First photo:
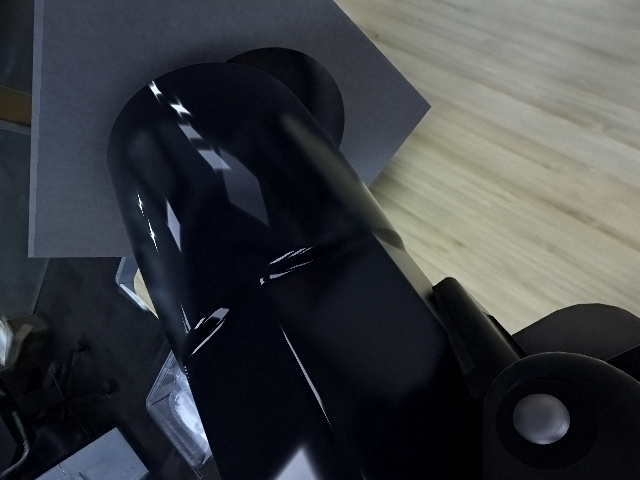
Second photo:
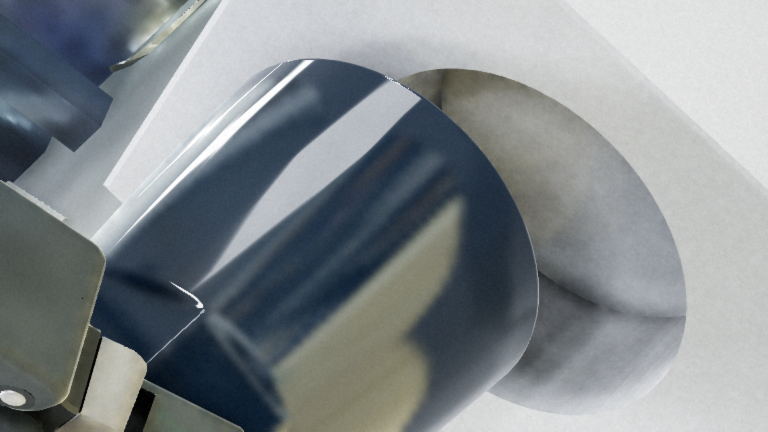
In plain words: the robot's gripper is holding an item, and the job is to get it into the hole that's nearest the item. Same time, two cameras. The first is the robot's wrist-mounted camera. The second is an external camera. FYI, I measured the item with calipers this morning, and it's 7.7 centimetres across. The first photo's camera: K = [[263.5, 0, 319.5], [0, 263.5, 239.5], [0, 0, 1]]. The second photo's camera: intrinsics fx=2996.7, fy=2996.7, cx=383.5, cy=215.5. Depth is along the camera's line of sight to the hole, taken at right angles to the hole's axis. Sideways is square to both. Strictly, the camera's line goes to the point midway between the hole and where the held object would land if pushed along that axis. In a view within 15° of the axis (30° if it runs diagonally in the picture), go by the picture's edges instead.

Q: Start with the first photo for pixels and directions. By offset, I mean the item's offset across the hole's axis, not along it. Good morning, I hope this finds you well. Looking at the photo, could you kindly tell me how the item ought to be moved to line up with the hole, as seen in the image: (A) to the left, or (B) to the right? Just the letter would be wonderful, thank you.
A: B
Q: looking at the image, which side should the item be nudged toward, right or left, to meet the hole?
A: right
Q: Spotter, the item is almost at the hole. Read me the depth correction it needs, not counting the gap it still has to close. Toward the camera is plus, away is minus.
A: -12 mm
